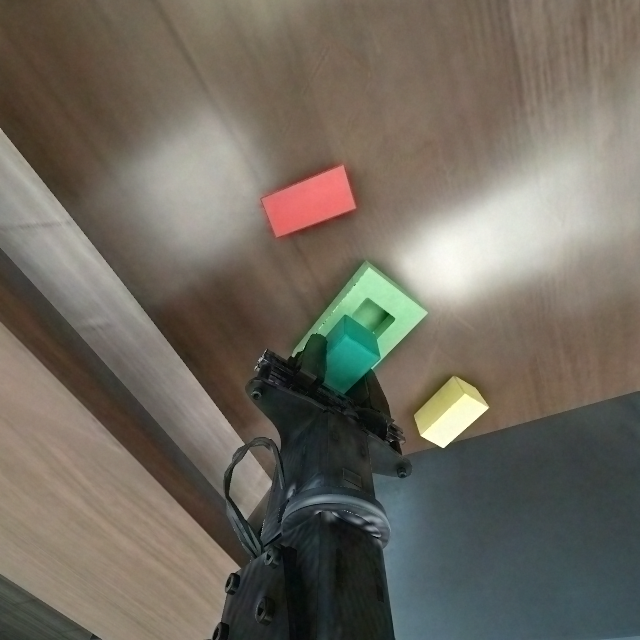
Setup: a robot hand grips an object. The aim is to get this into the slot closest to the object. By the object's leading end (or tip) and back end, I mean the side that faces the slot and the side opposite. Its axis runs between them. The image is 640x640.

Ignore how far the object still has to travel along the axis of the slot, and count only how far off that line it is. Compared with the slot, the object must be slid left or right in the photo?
Right
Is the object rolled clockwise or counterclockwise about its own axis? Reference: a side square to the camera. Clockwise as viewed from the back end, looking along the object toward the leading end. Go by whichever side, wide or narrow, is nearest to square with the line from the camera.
clockwise
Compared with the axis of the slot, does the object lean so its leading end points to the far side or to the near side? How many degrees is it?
4 deg to the near side
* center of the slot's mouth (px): (356, 335)
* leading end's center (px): (335, 352)
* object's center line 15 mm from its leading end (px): (335, 364)
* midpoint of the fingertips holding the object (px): (335, 359)
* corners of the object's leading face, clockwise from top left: (345, 312), (377, 335), (327, 385), (297, 367)
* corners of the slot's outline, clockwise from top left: (367, 296), (396, 318), (348, 370), (320, 351)
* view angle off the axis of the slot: 27 deg
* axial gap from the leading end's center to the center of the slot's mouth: 22.7 mm
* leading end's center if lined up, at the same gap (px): (358, 349)
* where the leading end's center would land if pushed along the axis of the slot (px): (336, 338)
